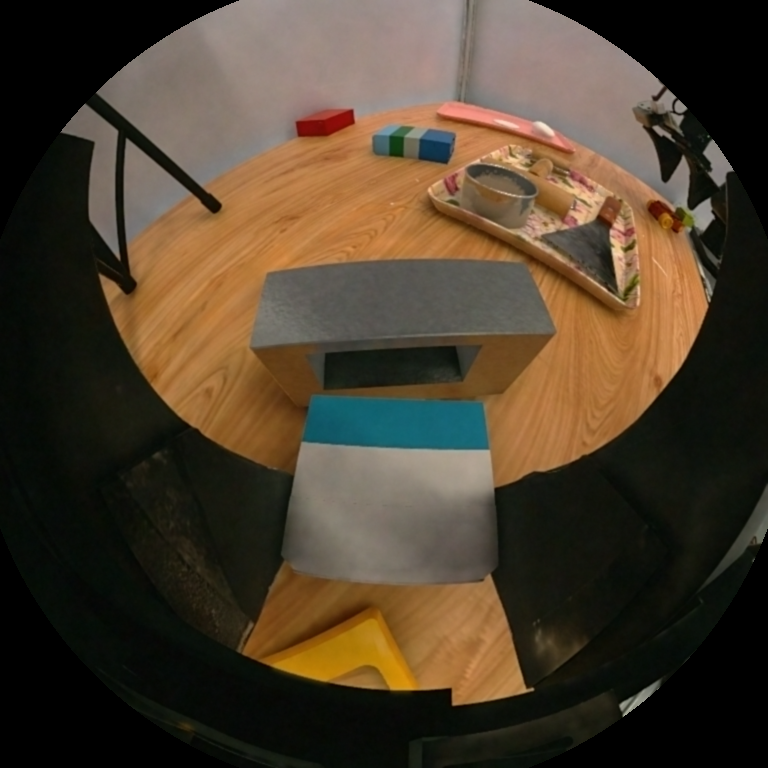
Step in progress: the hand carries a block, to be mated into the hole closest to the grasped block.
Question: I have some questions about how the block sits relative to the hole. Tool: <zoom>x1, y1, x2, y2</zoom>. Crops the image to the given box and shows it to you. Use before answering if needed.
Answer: <zoom>240, 290, 600, 650</zoom>
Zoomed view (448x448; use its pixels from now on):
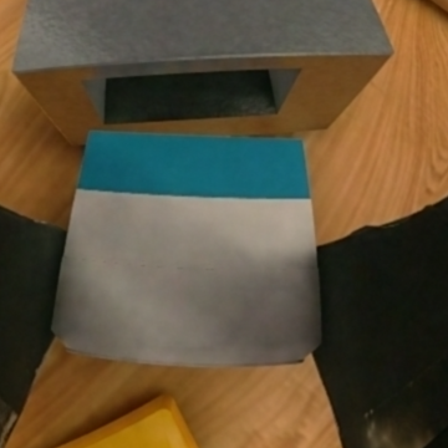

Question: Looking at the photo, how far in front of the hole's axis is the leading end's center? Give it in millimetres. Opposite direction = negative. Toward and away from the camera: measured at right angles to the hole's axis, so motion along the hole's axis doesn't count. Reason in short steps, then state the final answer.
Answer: Leading end at (195, 162), hole at (192, 99)
Gap along the axis ≈ 19.2 mm
Pushed straight in, it lands at (190, 109)
Its miss has a component of 9.7 px away from the viewer
Scale that way ≈ 1.3 px/mm
Offset = 9.7 / 1.3 = 7.5 mm
=> -7.5

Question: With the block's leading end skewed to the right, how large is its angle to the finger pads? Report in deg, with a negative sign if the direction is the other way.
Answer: 0

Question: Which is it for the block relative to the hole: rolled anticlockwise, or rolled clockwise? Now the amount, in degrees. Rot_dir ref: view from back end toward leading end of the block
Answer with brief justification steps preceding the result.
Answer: Across its leading end, its midline runs from (99, 157) to (290, 165)
Matched to the hole, that would run from (99, 157) to (290, 164)
So it's rolled about 0°
=> 0°

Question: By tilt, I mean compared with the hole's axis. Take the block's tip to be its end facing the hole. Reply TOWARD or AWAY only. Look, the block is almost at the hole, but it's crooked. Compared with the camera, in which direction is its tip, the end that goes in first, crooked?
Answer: AWAY

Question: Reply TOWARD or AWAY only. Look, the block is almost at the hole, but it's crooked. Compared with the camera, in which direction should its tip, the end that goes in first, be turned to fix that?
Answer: TOWARD

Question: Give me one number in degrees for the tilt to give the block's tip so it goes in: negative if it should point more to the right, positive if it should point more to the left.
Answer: +6°

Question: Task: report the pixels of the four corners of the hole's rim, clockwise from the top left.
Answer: (80, 80), (302, 67), (277, 114), (104, 125)

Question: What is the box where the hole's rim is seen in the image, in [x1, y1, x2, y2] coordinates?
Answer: [80, 67, 302, 125]

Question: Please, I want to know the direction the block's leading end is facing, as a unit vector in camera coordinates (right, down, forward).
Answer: [0.06, -0.81, 0.59]

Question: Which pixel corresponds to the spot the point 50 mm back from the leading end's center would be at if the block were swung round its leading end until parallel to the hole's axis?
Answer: (206, 318)
